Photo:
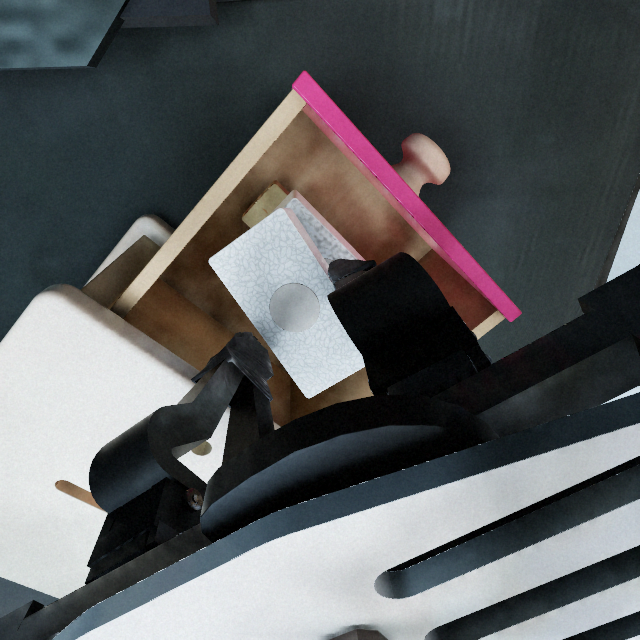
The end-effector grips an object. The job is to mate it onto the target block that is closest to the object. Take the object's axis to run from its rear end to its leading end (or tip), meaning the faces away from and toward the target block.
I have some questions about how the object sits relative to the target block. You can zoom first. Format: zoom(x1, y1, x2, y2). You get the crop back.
zoom(130, 150, 450, 470)
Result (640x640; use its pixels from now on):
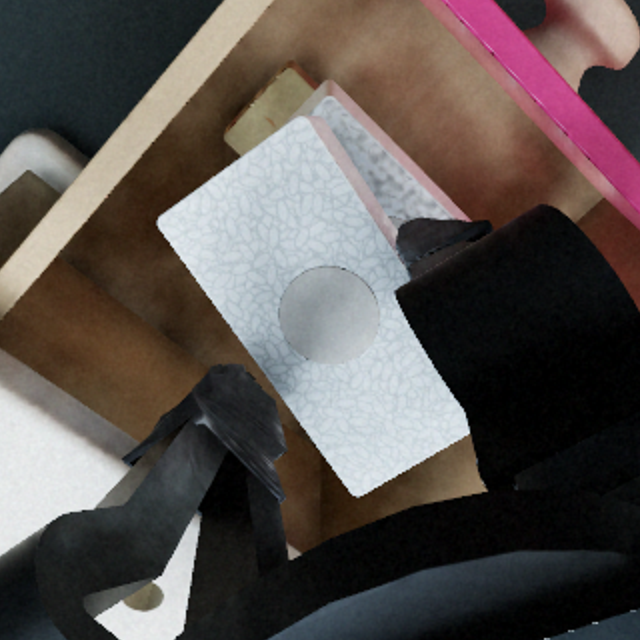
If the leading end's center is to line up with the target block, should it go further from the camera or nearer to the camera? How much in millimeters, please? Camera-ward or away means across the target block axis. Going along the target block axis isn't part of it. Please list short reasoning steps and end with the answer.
Leading end at (343, 296), target block at (385, 260)
Gap along the axis ≈ 9.3 mm
Pushed straight on, it lands at (342, 280)
Its miss has a component of 14.8 px further from the camera
Scale that way ≈ 4.01 px/mm
Offset = 14.8 / 4.01 = 3.7 mm
Answer: nearer, 3.7 mm
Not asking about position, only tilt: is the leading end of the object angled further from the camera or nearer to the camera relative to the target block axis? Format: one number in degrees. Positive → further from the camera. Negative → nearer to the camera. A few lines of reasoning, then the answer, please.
Leading end at (343, 296)
20 mm back along its center line: (330, 317)
If it were straight, that would be at (345, 337)
The difference has a component of 20.3 px nearer to the camera
At about 4.5 px/mm, that's 20.3 / 4.5 = 4.5 mm
Its rear end leans asin(4.5 / 20) = 13° that way, so its leading end points further from the camera
Answer: +13
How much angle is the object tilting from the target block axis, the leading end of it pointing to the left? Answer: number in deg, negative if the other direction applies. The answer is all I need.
-7
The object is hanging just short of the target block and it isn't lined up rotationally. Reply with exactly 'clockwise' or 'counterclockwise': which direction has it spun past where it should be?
clockwise
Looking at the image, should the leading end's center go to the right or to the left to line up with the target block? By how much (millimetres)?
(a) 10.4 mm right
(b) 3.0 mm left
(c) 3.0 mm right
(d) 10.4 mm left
a
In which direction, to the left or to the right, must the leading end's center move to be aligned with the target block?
right
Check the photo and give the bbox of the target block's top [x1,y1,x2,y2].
[214, 91, 541, 399]
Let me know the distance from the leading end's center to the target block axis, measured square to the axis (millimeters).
11.0 mm
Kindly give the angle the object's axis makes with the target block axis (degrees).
15 degrees
